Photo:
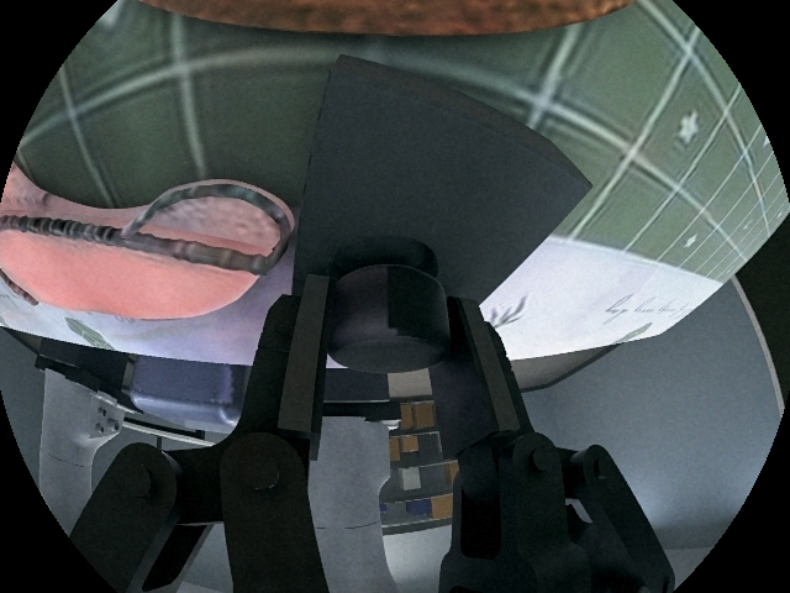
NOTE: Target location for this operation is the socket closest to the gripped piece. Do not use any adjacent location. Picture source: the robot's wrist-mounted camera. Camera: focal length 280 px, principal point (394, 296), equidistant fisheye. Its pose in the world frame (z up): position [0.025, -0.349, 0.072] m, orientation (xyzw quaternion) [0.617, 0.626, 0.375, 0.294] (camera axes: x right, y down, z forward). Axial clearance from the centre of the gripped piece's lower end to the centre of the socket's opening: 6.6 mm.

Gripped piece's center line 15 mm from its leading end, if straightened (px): (393, 347)

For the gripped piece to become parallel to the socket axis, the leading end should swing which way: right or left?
Left

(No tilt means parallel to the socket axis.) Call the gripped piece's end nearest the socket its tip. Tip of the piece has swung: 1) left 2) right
2
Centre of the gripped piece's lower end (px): (387, 295)
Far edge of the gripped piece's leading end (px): (390, 320)
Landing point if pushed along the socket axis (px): (386, 275)

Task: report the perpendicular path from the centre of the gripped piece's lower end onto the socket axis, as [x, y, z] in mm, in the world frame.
[-0.3, -0.8, 0.0]
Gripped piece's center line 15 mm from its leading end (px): (388, 348)

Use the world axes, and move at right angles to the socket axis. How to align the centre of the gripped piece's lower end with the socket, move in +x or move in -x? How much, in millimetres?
0 mm
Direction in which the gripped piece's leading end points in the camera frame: [-0.02, -0.85, 0.52]
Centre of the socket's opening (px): (383, 275)

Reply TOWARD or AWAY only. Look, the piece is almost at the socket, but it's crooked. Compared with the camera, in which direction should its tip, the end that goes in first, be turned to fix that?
AWAY
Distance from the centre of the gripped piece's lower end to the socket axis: 1 mm
